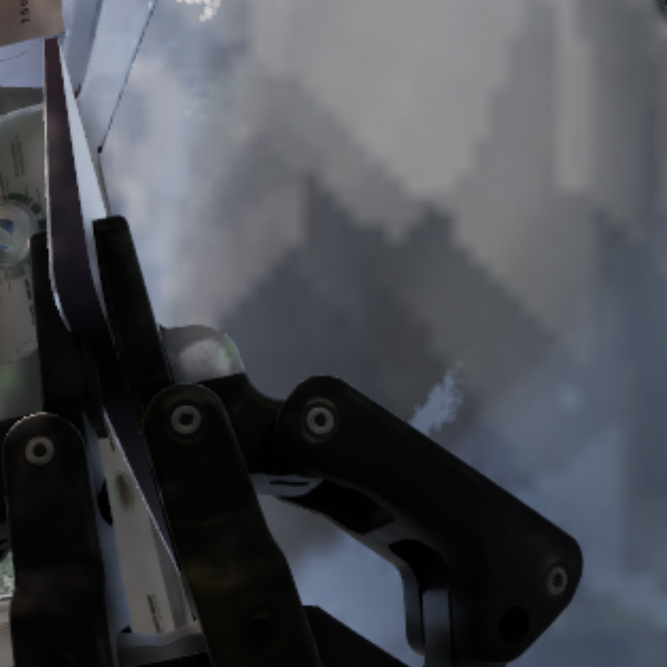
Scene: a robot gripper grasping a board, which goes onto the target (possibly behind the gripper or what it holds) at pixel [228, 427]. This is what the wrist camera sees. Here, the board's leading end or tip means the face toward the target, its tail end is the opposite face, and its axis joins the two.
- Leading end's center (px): [145, 378]
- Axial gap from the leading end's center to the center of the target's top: 38 mm
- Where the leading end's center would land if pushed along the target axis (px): [220, 360]

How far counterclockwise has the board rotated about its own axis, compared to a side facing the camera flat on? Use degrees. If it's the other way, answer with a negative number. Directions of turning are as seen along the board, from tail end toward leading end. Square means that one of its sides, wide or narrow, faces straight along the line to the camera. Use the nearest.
35

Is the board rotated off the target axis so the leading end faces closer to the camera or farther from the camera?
Closer

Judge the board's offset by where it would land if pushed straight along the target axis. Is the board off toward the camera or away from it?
toward

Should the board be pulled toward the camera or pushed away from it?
pushed

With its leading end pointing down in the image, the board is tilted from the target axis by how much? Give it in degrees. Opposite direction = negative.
1
